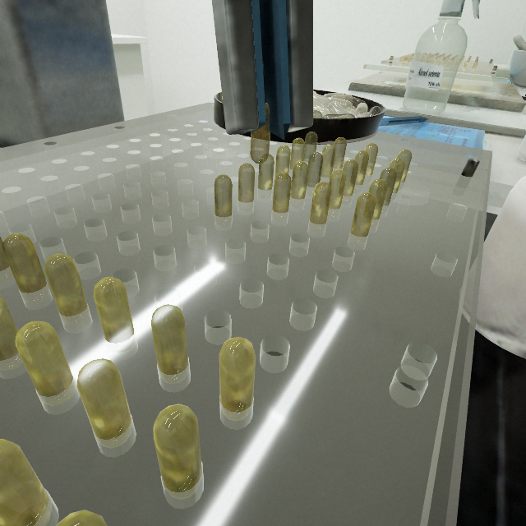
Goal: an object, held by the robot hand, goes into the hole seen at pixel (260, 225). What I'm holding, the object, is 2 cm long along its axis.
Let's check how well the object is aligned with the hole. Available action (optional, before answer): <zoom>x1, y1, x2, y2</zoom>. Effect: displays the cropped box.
<zoom>180, 90, 330, 240</zoom>
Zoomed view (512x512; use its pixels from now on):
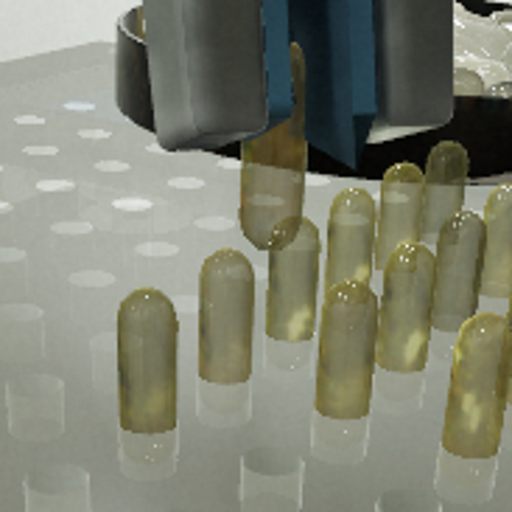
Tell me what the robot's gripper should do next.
Tilt the object's top 3 degrees further from the camera, pivoting on its bottom. Move the object 1.5 mm to the right and 8.5 mm nearer to the camera. Then push it straight in.
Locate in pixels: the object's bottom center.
x=268, y=250
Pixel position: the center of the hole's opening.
x=272, y=461
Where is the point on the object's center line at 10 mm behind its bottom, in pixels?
x=274, y=147
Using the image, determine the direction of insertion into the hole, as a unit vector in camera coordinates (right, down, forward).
[-0.05, 0.83, 0.56]
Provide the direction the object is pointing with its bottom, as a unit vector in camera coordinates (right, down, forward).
[-0.06, 0.80, 0.60]
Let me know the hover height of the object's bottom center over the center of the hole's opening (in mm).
18.8 mm
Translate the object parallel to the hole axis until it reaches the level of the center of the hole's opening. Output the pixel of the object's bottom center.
x=260, y=423
